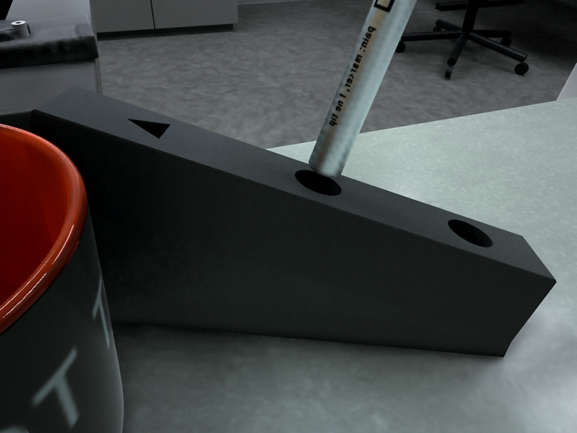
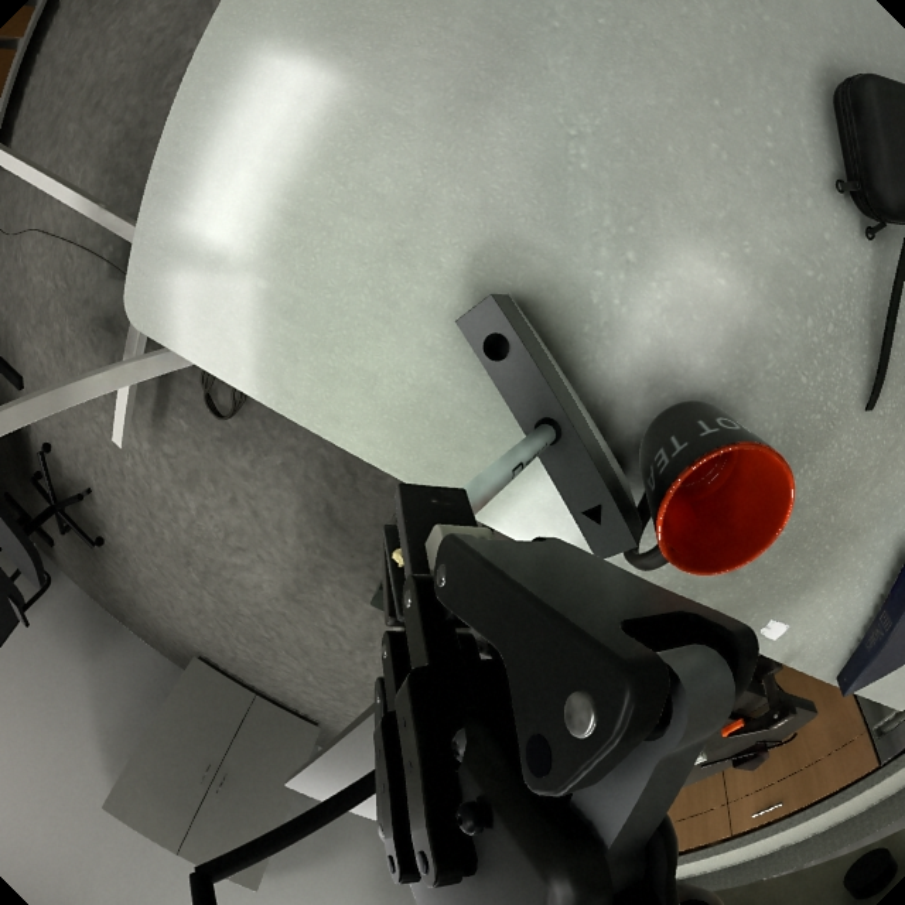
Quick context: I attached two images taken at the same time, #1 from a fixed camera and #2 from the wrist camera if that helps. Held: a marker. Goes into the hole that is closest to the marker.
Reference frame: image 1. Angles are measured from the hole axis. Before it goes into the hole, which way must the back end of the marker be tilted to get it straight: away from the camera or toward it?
The back end must be tilted 3° toward the camera.
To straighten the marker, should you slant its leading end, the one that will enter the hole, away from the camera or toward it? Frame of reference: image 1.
away
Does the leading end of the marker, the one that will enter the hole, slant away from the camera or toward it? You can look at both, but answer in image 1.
toward
